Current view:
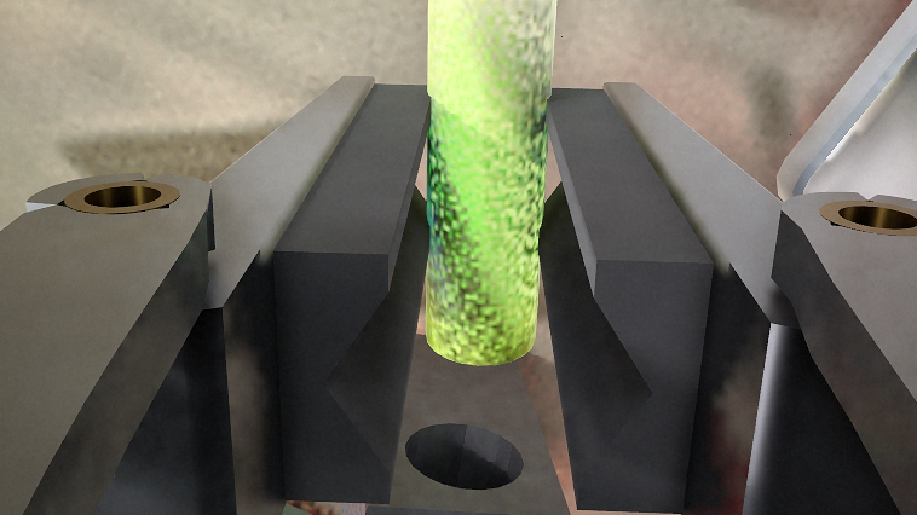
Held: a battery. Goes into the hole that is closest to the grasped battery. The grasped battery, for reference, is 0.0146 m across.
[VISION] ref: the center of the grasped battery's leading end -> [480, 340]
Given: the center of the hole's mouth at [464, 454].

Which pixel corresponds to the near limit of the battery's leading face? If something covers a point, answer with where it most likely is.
[475, 368]
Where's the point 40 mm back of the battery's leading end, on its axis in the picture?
[490, 42]
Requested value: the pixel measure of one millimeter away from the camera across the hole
3.8
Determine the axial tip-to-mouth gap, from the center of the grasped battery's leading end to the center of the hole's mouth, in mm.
18.3 mm
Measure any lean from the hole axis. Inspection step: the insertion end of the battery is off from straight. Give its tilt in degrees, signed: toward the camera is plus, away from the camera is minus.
-4.8°
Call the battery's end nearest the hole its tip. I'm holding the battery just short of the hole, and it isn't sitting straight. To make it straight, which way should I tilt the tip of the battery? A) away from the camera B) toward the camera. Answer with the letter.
B
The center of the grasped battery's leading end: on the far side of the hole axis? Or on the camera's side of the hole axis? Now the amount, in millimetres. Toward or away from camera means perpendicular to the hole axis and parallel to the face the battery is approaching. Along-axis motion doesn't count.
camera's side, 0.6 mm
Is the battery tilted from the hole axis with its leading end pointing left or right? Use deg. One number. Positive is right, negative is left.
6.6
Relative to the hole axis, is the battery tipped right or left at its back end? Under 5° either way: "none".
left
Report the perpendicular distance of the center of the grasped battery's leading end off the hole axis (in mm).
0.8 mm
